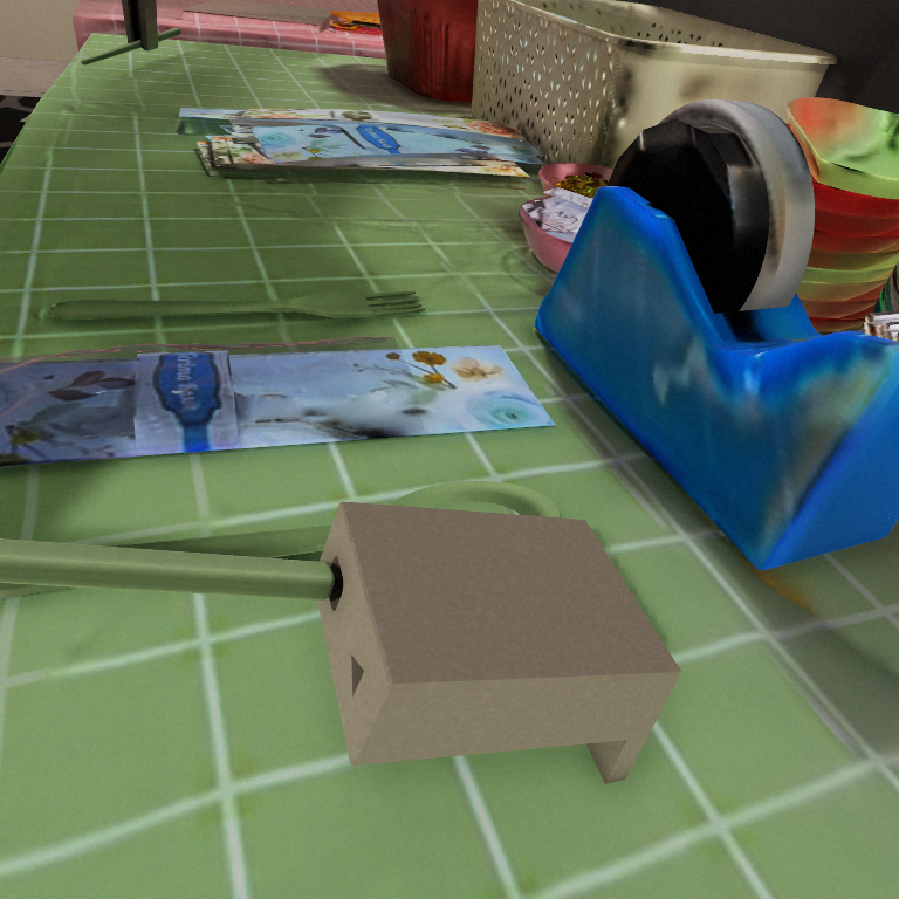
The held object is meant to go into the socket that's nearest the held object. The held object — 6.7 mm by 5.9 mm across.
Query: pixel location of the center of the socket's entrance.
(334, 583)
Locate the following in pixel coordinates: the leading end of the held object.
(329, 581)
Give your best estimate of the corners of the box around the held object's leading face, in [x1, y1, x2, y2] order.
[321, 559, 337, 604]
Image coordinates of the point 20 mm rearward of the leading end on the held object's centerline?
(225, 574)
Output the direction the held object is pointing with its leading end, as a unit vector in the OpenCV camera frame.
[0.87, 0.15, 0.47]
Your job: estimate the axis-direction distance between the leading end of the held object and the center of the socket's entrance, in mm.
1.2
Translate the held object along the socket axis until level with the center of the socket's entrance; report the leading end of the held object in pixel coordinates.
(335, 581)
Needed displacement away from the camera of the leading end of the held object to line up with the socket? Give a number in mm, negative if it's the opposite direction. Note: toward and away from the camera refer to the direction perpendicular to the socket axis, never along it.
0.1
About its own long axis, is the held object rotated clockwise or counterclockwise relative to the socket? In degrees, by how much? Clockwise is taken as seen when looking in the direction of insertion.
13 degrees counterclockwise
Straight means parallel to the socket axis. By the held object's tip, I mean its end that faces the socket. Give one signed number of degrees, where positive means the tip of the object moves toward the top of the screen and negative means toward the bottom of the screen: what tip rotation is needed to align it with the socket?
2
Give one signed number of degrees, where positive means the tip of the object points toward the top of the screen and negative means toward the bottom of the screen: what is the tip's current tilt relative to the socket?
-2
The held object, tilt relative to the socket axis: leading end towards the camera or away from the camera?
away
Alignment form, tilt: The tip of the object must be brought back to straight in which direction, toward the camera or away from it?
The tip must be brought back 3° toward the camera.
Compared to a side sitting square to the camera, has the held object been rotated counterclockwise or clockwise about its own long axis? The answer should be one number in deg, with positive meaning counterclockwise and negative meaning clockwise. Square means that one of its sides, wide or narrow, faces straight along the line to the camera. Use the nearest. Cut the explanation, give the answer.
-33
